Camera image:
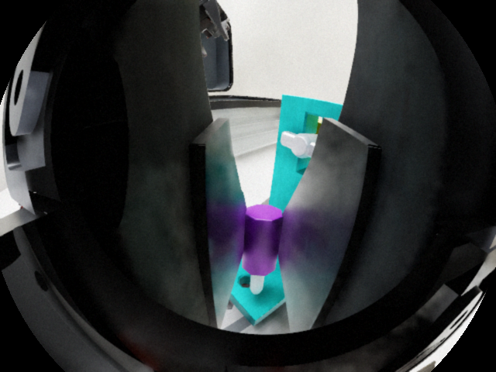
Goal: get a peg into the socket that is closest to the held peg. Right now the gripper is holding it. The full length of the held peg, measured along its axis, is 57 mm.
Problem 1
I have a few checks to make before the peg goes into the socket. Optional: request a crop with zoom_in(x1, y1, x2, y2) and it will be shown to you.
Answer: zoom_in(210, 250, 310, 350)
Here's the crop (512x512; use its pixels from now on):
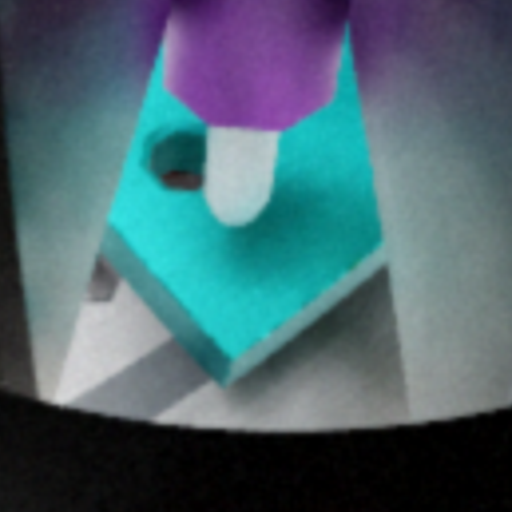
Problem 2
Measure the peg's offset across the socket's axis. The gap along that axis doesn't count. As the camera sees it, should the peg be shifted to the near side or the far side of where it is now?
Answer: the far side
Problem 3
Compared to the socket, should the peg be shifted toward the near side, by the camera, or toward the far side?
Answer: Toward the far side, 8.7 mm.
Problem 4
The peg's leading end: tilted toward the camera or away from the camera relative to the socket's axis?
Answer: toward
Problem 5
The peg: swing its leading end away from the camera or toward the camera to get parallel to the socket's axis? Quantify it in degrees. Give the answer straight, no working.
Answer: away, 13 degrees
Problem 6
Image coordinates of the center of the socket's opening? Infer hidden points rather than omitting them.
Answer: [185, 156]
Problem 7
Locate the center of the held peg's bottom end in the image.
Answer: [234, 211]
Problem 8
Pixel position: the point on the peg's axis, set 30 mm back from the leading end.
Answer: [254, 30]
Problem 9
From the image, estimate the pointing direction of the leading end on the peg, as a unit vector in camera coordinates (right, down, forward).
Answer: [-0.04, 0.96, 0.28]
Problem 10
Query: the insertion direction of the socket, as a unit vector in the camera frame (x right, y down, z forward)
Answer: [-0.06, 0.87, 0.49]
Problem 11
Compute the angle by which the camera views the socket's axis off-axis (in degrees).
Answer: 30 degrees
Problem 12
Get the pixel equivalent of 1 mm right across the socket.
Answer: 7.6
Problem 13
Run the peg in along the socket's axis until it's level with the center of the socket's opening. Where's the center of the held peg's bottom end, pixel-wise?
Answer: [232, 220]
